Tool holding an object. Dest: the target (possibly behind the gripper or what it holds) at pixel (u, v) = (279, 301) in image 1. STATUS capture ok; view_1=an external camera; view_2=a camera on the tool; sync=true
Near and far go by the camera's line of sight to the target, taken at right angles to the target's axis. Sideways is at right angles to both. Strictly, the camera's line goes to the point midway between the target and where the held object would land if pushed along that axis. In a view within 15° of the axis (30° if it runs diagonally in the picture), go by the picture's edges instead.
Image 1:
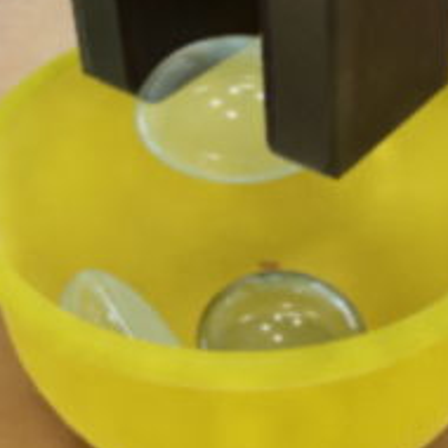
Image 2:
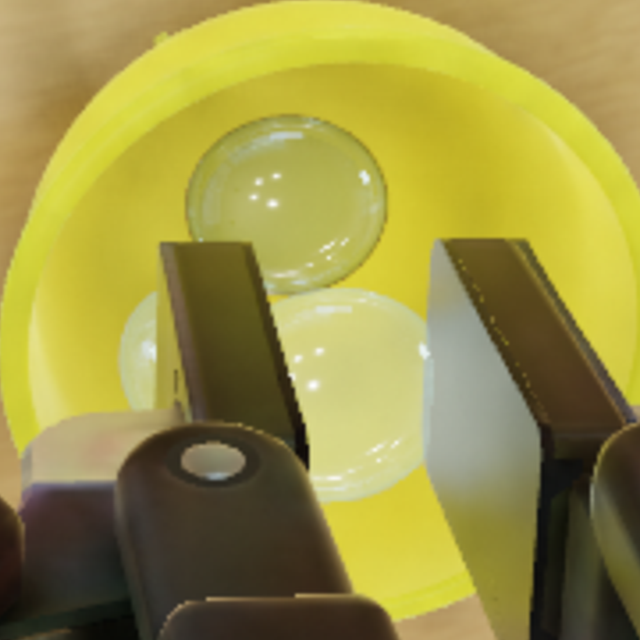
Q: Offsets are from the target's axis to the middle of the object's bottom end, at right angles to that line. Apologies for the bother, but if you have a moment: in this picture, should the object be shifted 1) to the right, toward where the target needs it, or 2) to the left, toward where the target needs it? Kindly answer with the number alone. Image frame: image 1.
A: 1
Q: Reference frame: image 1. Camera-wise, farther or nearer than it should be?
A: Nearer
